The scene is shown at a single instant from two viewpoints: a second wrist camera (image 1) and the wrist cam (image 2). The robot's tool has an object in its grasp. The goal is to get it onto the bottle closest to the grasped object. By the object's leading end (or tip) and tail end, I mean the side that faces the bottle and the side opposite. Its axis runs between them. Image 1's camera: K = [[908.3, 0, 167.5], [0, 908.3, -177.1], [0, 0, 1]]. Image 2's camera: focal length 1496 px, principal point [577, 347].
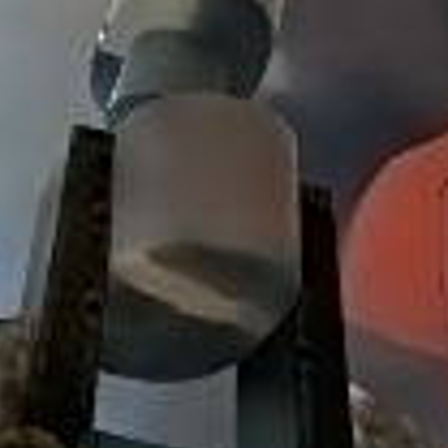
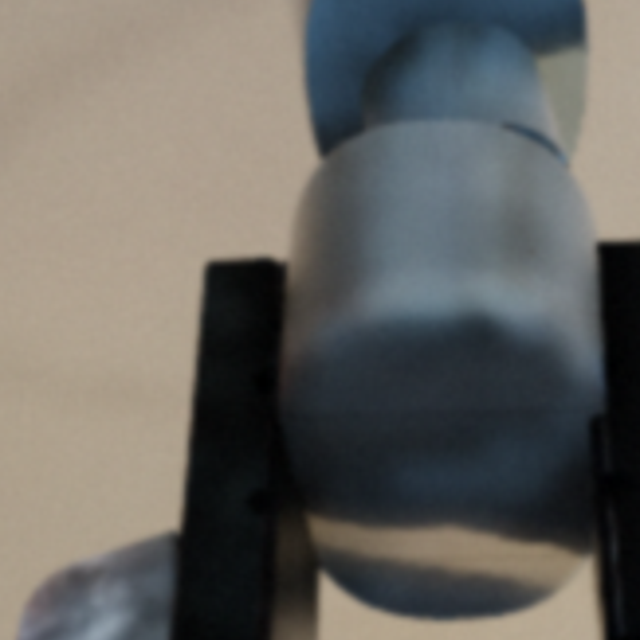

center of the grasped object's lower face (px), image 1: [182, 177]
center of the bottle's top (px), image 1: [159, 132]
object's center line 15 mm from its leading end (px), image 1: [175, 280]
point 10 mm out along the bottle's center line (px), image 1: [143, 185]
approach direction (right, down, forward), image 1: [0.22, -0.54, 0.81]
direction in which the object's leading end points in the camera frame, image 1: [0.07, -0.64, 0.77]
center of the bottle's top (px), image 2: [476, 194]
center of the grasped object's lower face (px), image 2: [449, 305]
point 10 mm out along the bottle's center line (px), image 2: [498, 274]
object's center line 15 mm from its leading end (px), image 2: [448, 436]
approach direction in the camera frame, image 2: [-0.23, -0.78, 0.59]
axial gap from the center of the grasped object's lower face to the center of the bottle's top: 0.9 cm
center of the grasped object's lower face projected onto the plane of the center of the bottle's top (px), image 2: [432, 233]
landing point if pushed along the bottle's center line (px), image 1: [194, 128]
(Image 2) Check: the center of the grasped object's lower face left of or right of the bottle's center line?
left
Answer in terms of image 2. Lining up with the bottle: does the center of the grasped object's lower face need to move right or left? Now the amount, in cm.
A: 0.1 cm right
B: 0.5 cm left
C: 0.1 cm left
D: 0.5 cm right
D
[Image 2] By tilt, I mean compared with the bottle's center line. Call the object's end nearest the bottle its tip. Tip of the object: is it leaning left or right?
Right.
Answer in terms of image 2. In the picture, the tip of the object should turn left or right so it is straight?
left
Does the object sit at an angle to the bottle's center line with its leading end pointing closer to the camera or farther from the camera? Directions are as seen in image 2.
farther
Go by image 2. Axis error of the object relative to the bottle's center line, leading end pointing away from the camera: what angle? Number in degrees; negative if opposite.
+4.1
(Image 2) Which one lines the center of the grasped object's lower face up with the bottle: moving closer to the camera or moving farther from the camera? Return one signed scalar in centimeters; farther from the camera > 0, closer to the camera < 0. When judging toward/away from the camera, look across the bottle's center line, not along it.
-0.4
